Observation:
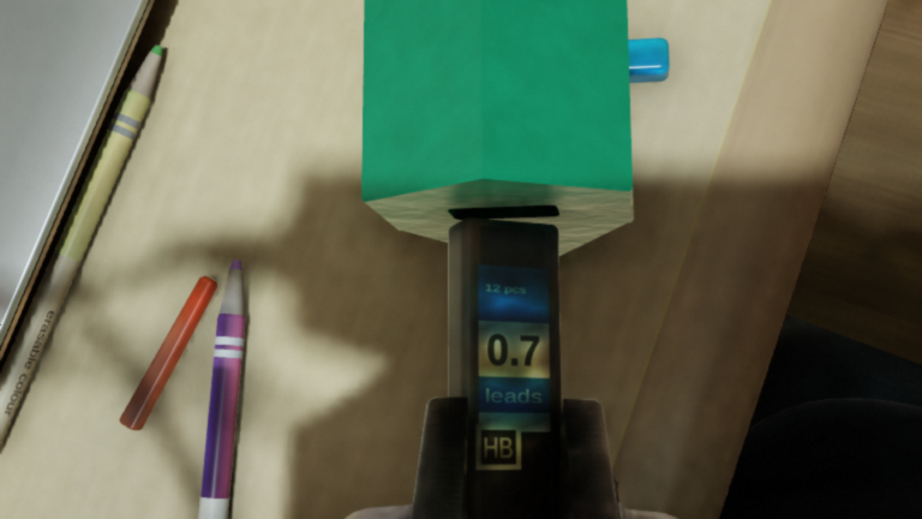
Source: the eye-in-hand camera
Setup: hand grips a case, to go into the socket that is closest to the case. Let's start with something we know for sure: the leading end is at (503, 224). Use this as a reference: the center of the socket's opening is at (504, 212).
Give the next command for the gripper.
Turn the case 31° counterclockwise, as seen from its tail end. Then slide it straight in.
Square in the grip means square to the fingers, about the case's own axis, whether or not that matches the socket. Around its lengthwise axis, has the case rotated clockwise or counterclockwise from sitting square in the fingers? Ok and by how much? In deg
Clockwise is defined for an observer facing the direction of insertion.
Clockwise, 23°
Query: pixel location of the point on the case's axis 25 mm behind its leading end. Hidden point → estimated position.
(504, 362)
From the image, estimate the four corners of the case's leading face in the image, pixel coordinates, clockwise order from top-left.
(445, 225), (464, 215), (561, 223), (539, 233)
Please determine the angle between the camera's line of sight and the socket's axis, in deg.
78°
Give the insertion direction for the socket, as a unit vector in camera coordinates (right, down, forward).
[0.00, -0.99, 0.16]
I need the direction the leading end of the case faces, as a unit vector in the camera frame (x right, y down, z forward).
[0.00, -0.98, 0.18]
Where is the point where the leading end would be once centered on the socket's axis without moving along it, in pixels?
(504, 224)
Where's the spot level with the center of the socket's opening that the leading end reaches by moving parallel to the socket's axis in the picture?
(503, 212)
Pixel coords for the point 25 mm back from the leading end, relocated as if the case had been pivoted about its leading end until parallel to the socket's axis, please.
(504, 362)
